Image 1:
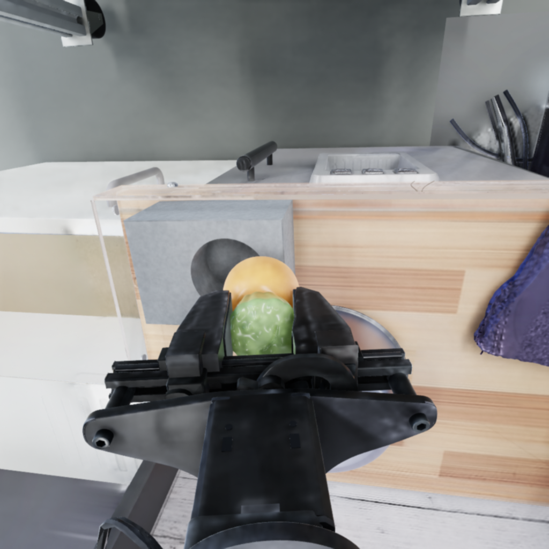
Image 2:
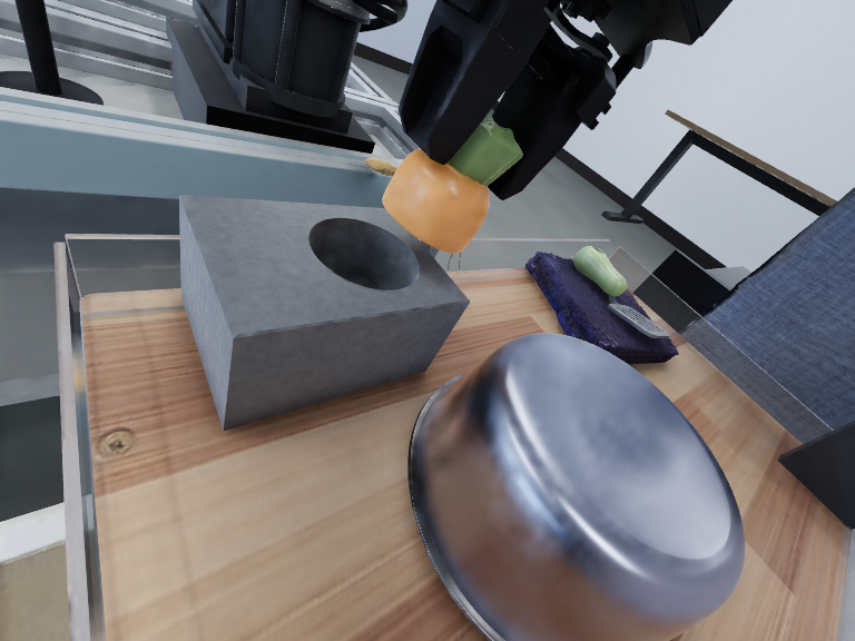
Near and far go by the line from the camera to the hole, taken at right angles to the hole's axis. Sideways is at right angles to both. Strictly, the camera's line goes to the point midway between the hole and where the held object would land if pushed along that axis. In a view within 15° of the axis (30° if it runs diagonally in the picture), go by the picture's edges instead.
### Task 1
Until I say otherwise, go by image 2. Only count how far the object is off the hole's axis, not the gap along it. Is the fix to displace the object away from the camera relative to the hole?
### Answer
No
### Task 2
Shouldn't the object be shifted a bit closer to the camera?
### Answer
Yes
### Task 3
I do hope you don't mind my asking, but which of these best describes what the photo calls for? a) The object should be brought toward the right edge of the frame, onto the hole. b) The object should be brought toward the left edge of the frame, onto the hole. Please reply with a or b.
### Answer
b
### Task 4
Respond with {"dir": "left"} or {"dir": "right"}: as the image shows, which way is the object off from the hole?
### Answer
{"dir": "right"}
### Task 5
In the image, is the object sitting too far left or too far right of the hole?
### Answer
Right
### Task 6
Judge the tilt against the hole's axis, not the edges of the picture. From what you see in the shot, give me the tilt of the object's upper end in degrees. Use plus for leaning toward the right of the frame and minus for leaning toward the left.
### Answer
8.1°
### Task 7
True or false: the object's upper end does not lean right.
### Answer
false
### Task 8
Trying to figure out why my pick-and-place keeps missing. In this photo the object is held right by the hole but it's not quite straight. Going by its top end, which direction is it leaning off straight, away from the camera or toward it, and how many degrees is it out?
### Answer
Away from the camera, 7.4°
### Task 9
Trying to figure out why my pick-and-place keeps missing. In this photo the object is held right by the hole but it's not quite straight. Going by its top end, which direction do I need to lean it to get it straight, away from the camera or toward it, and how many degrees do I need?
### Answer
Toward the camera, 7.4°
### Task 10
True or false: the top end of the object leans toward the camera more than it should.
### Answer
False
